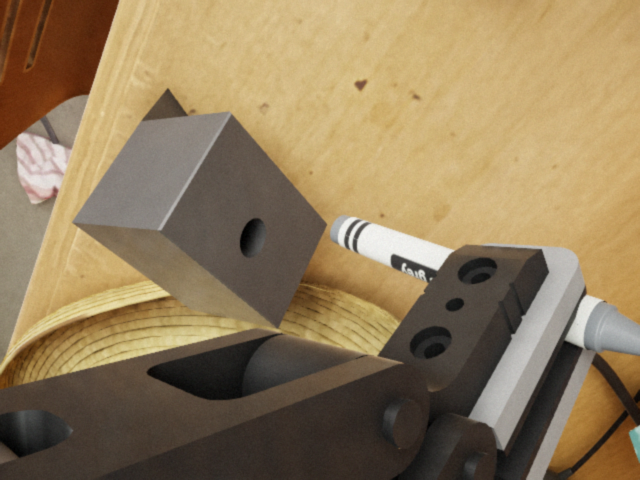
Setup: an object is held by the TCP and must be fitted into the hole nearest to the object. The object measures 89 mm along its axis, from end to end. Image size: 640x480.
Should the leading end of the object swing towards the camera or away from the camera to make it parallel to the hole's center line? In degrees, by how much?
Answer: Towards, 17.3 deg

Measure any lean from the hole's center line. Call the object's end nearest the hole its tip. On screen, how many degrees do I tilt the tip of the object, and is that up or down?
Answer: 10.0°, down

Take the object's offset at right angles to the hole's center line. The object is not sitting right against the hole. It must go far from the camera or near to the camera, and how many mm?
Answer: Near to the camera, by 5.3 mm.

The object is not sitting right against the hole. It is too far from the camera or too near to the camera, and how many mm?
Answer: Too far from the camera, by 5.3 mm.

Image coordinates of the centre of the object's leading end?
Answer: [338, 228]

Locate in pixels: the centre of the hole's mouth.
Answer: [253, 237]

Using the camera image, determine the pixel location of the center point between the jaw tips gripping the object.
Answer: [520, 311]

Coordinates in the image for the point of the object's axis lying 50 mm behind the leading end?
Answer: [475, 278]

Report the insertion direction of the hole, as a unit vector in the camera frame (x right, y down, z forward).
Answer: [-0.77, -0.06, 0.64]

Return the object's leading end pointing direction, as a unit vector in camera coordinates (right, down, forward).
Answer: [-0.53, -0.22, 0.82]

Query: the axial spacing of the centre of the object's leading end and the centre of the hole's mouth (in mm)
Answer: 27.4 mm

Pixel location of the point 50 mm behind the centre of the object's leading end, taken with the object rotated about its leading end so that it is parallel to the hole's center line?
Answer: [520, 240]

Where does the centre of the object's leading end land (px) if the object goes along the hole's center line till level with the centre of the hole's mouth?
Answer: [267, 223]

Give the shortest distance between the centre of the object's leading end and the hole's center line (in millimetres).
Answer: 7.0 mm
